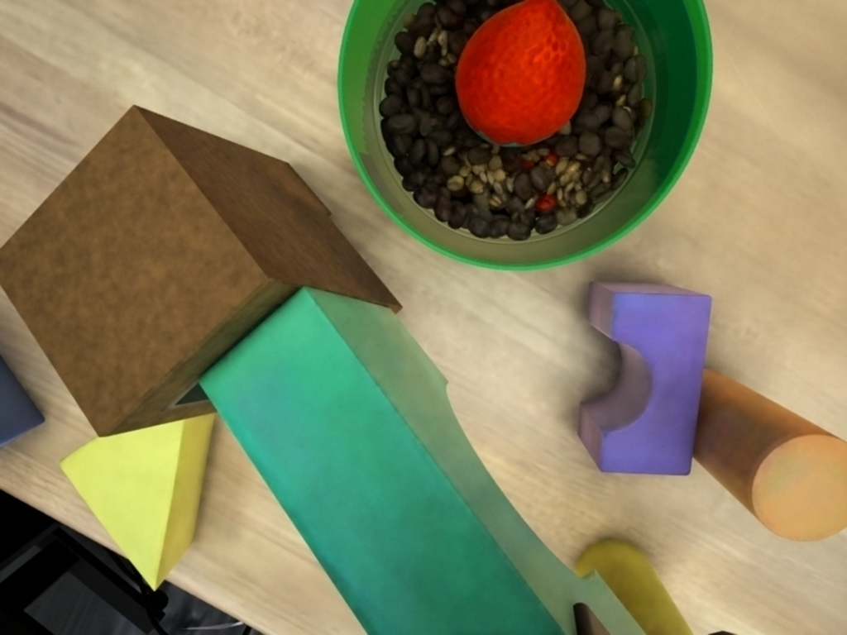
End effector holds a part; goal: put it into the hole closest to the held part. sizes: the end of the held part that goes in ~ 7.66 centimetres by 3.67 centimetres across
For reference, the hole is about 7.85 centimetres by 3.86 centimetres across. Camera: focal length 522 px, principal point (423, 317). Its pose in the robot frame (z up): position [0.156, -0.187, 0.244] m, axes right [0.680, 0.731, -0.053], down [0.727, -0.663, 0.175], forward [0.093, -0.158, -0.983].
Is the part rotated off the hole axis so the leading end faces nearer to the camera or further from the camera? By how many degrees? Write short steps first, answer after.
If it were straight, the part would be seen about 74° from end-on
It's seen about 74° from end-on
Its rear end leans 74 - 74 = 0°
Answer: 0°

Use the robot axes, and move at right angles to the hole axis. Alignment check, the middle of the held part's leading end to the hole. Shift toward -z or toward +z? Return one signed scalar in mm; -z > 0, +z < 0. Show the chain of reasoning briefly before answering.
Move to the right ≈ -7.4 mm, along [0.11, 0.93, -0.35]
Move further from the camera ≈ 7.5 mm, along [0.25, -0.37, -0.90]
z: -7.4 × -0.35 + 7.5 × -0.9 = -4.2 mm
Answer: 4.2

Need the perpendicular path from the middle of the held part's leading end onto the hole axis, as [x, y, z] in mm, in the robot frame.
[1.0, -9.7, -4.1]

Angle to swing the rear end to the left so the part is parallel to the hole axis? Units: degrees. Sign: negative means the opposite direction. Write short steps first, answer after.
Leading end at (313, 335)
50 mm back along its center line: (410, 465)
If it were straight, that would be at (412, 463)
The difference has a component of 2.7 px to the left
At about 3.42 px/mm, that's 2.7 / 3.42 = 0.8 mm
Its rear end leans asin(0.8 / 50) = 1° that way, so its leading end points to the right
Answer: -1

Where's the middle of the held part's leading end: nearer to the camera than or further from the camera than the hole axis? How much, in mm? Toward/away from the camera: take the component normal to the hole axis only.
nearer, 7.5 mm

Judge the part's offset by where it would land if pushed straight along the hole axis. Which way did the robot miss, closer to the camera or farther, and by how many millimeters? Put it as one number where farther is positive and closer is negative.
-7.5 mm

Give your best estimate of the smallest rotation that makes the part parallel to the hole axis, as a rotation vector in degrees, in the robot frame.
[0, 0, 1]

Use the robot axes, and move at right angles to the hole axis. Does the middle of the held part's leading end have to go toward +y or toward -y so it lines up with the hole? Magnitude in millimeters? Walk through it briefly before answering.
Move to the right ≈ -7.4 mm, along [0.11, 0.93, -0.35]
Move further from the camera ≈ 7.5 mm, along [0.25, -0.37, -0.90]
y: -7.4 × 0.93 + 7.5 × -0.37 = -9.7 mm
Answer: -y, 9.7 mm

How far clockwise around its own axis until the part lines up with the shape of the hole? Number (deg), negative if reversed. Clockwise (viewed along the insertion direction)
-1

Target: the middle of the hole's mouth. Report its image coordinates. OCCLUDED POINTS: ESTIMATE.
(297, 353)

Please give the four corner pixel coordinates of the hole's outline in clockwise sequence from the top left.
(173, 405), (278, 307), (378, 319), (308, 381)

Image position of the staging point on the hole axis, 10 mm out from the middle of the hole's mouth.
(315, 377)

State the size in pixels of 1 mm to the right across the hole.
3.2

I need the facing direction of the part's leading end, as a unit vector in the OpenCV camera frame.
[-0.62, -0.77, 0.18]

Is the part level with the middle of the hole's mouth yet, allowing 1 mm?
yes

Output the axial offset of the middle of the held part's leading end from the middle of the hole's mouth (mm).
0.6 mm

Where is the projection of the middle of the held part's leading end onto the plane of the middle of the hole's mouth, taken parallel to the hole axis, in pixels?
(312, 334)
